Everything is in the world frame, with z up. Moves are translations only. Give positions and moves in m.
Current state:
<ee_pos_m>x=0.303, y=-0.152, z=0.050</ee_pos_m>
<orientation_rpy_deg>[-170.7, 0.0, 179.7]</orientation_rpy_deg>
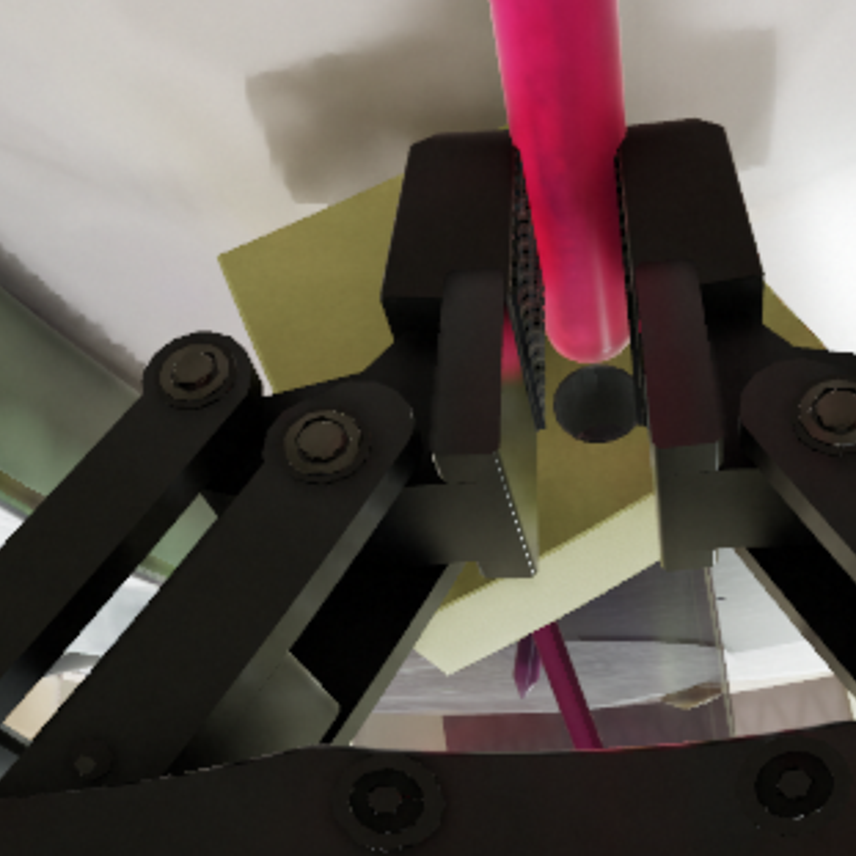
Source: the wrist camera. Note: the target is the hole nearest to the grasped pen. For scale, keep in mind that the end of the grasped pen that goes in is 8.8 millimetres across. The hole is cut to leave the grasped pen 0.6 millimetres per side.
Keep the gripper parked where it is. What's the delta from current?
x=0.000, y=0.000, z=0.000

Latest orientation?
[-170.7, 0.0, 179.7]
